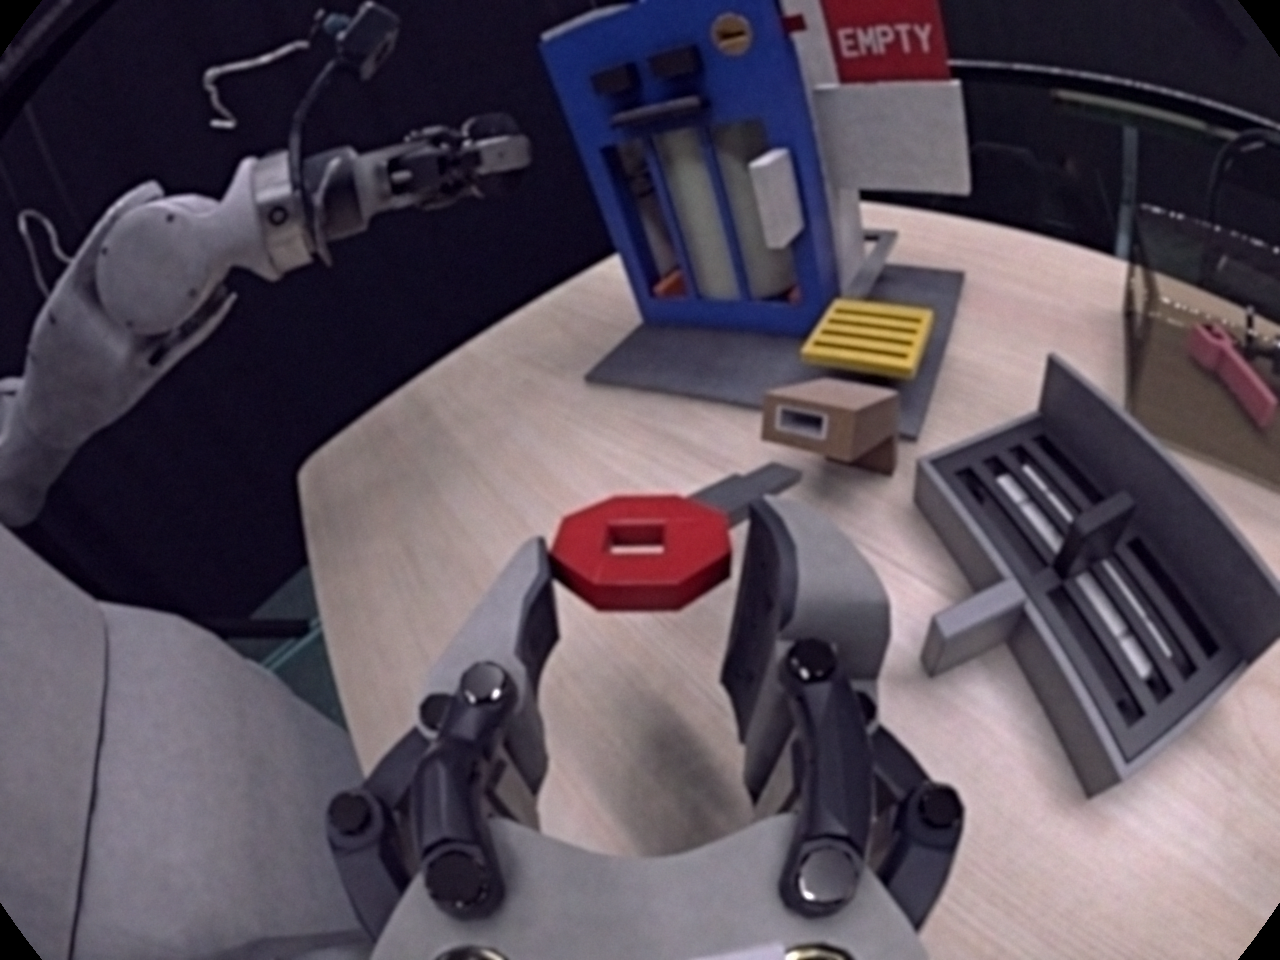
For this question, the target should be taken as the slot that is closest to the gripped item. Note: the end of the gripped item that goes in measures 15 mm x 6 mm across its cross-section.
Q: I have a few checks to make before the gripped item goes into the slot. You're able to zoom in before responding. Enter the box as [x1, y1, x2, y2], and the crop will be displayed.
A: [670, 390, 860, 580]
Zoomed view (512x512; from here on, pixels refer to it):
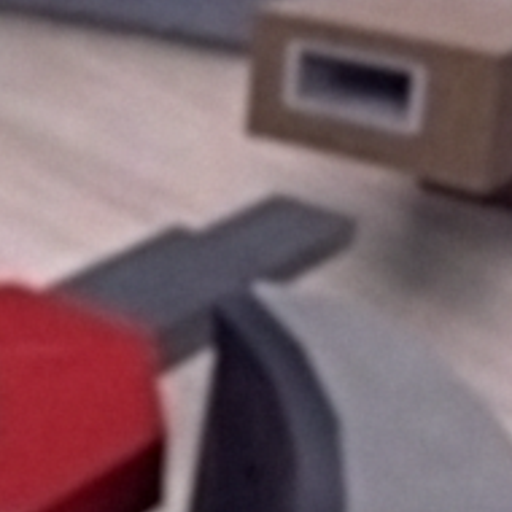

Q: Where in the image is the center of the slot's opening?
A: (352, 86)

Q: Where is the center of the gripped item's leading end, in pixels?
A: (326, 212)

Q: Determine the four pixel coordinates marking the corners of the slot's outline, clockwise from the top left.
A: (297, 46), (415, 70), (409, 128), (292, 102)

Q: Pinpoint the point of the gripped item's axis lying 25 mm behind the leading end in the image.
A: (199, 280)

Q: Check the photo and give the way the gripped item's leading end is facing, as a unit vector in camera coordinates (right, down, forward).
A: [0.74, -0.30, 0.59]

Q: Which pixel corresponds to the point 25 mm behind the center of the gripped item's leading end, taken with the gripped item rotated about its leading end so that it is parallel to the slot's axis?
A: (222, 266)

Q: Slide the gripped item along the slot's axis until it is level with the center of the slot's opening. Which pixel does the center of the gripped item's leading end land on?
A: (355, 197)

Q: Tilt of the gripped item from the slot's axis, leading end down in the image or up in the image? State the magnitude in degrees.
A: 1 deg up

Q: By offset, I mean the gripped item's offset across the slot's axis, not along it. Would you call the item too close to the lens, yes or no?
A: No

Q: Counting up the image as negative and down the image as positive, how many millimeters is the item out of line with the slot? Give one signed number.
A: +12.7 mm

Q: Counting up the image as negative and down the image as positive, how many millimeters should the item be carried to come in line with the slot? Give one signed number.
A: -12.7 mm

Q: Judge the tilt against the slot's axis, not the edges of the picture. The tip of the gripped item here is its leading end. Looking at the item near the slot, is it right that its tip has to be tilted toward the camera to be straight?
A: No

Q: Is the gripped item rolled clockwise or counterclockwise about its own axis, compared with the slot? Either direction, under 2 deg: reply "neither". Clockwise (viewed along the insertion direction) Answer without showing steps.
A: neither
